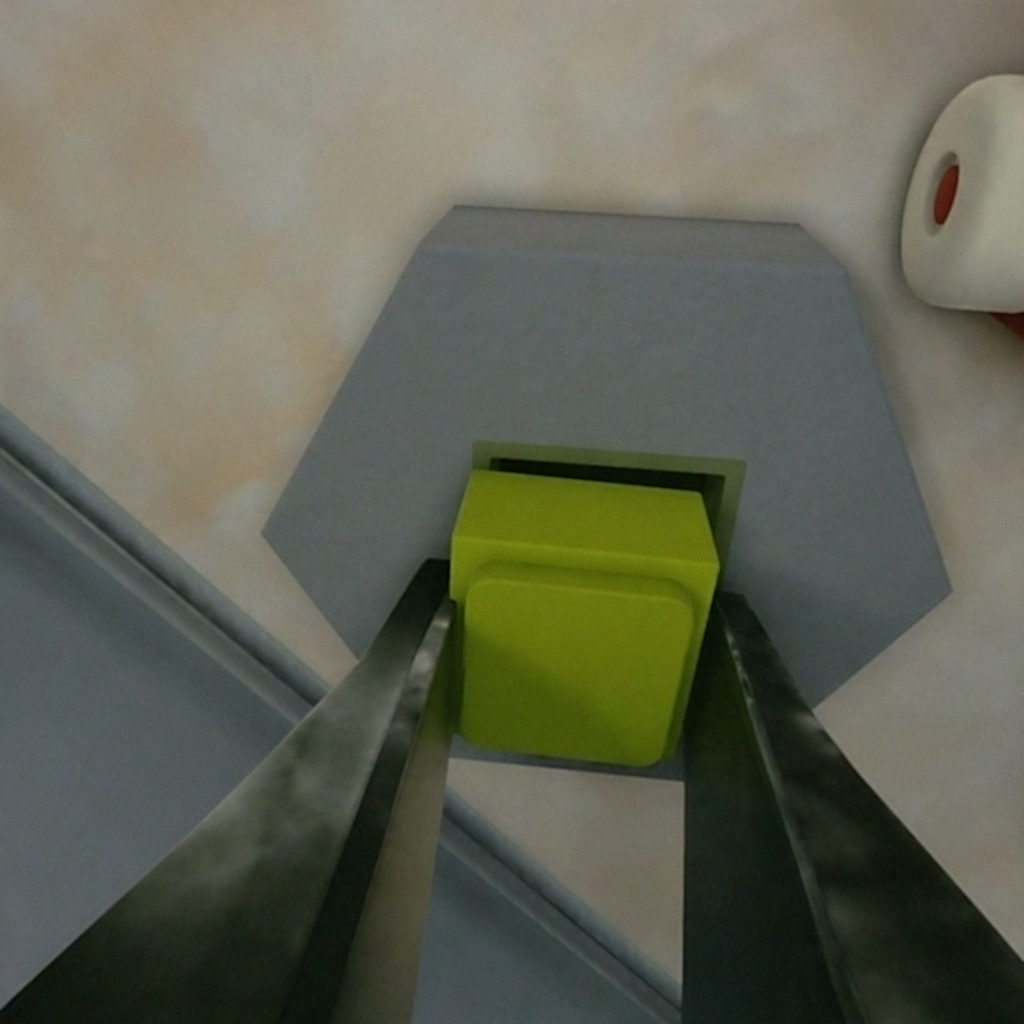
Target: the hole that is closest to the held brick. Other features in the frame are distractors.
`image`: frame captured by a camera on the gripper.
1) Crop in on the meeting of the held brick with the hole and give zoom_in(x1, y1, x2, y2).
zoom_in(320, 310, 770, 760)
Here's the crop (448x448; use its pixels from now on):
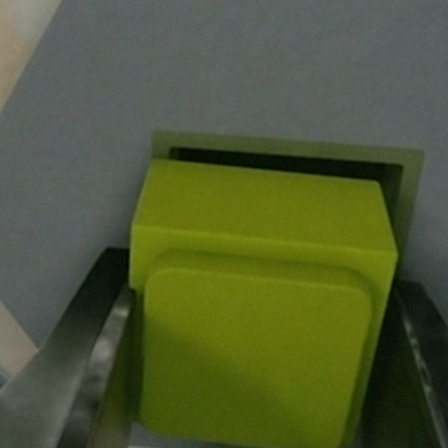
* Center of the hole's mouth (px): (275, 252)
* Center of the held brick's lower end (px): (252, 264)
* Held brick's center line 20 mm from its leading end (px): (249, 350)
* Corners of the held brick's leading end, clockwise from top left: (151, 157), (380, 180), (342, 359), (142, 337)
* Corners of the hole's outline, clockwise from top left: (168, 146), (404, 164), (369, 347), (164, 328)
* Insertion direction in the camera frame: [0.10, -0.50, 0.86]
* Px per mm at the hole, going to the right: 6.8
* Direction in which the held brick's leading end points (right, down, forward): [0.09, -0.47, 0.88]
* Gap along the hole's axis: 1.0 mm
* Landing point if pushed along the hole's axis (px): (253, 260)
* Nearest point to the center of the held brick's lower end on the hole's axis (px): (275, 256)
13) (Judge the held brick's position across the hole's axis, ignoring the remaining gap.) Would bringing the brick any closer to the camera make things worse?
No
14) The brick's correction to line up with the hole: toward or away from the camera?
Toward
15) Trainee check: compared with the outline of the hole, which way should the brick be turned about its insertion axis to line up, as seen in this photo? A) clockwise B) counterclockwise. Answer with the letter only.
B
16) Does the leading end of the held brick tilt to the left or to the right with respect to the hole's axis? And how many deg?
Left, 0.8 degrees
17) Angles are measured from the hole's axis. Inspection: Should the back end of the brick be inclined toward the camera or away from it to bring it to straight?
The back end should be inclined 1.7° away from the camera.
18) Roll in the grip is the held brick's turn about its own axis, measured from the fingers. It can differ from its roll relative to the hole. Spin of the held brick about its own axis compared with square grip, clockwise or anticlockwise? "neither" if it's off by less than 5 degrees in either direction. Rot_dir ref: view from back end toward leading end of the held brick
neither
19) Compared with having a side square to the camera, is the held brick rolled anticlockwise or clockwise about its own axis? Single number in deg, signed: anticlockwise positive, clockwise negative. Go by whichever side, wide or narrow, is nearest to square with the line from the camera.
-4.4
